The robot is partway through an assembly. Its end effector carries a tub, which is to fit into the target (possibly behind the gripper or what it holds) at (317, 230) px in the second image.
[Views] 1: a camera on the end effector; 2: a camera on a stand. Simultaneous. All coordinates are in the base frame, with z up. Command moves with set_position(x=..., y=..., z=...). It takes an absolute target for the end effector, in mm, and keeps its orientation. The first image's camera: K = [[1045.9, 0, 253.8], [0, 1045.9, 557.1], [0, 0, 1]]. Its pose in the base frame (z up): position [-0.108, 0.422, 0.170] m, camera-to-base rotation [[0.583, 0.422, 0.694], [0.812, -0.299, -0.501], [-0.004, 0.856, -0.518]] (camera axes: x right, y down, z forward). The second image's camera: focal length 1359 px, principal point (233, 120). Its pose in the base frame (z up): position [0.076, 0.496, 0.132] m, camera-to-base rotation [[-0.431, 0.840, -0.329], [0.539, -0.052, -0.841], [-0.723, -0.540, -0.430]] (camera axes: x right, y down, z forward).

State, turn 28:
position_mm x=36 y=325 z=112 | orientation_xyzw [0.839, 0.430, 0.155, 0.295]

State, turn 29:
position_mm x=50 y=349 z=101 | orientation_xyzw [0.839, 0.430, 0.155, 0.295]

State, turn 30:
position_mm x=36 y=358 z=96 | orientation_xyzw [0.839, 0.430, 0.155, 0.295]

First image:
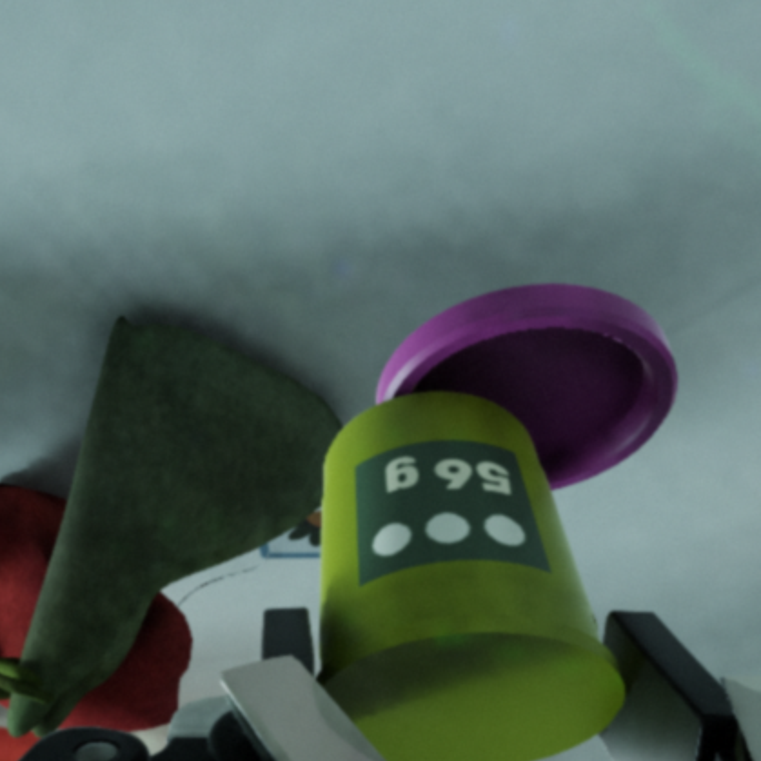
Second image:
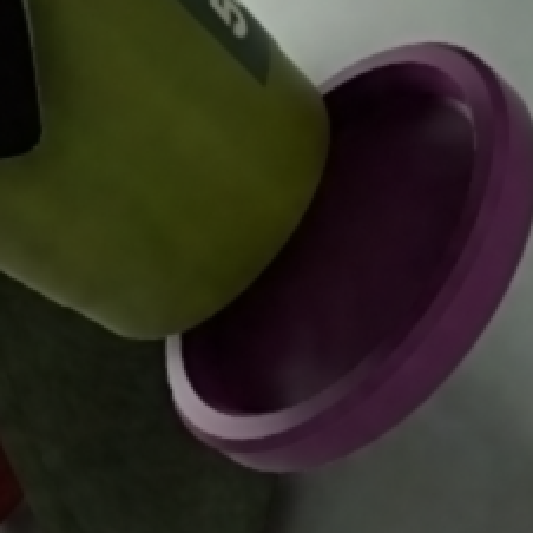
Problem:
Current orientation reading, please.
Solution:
[0.839, 0.430, 0.155, 0.295]
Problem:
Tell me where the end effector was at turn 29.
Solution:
x=50 y=349 z=101
